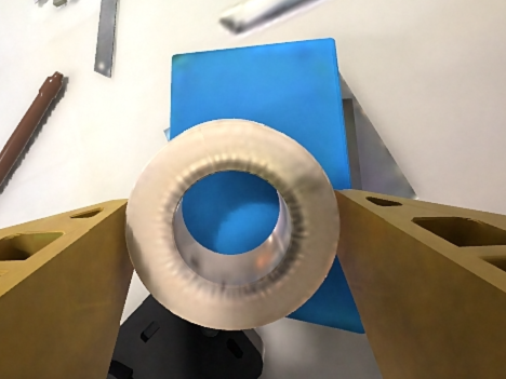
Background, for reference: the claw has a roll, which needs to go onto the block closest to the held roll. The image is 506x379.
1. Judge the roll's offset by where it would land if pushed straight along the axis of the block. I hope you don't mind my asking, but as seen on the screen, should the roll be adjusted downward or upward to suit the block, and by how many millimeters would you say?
Upward, 10.1 mm

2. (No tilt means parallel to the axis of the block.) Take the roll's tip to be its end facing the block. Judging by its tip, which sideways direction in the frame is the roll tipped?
Left

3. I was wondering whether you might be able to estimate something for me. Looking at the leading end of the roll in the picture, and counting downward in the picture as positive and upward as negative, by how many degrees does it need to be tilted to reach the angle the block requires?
+12°

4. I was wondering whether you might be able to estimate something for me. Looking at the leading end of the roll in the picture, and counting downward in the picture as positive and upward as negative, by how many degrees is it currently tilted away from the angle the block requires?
-12°

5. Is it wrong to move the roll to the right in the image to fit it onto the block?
No
